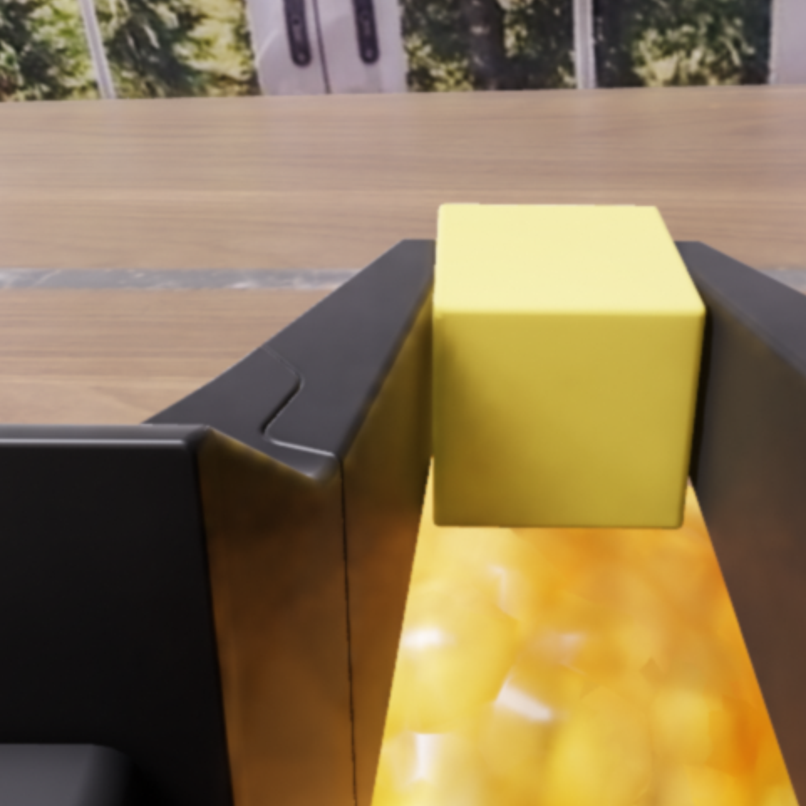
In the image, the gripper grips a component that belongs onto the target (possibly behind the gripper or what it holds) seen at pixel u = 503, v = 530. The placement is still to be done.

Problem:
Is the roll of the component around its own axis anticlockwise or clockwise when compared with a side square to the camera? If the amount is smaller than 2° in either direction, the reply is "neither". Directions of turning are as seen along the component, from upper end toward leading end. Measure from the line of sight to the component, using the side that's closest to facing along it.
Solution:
Anticlockwise

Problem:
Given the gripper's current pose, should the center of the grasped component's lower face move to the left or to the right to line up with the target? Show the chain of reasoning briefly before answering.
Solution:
Leading end at [548, 454], target at [503, 530]
Gap along the axis ≈ 16.4 mm
Pushed straight on, it lands at [554, 571]
Its miss has a component of 47.9 px to the right
Scale that way ≈ 8.43 px/mm
Offset = 47.9 / 8.43 = 5.7 mm
Answer: Left

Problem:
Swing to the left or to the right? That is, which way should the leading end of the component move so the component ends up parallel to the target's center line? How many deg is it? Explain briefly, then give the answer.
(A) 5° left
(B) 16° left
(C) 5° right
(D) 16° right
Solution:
Leading end at [548, 454]
20 mm back along its center line: [556, 290]
If it were straight, that would be at [540, 292]
The difference has a component of 16.3 px to the right
At about 9.82 px/mm, that's 16.3 / 9.82 = 1.7 mm
Its upper end leans asin(1.7 / 20) = 5° that way, so its leading end points to the left
Answer: C

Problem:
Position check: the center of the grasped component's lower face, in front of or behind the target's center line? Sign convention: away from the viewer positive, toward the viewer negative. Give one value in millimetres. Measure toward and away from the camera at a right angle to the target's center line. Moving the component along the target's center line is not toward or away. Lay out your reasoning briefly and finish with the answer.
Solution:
Leading end at [548, 454], target at [503, 530]
Gap along the axis ≈ 16.4 mm
Pushed straight on, it lands at [554, 571]
Its miss has a component of 43.1 px toward the viewer
Scale that way ≈ 6.1 px/mm
Offset = 43.1 / 6.1 = 7.1 mm
Answer: -7.1

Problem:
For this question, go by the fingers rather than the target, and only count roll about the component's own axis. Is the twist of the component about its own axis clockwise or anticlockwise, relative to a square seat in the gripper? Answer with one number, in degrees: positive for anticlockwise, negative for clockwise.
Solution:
0

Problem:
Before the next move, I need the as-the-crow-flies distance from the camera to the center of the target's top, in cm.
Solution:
12.9 cm
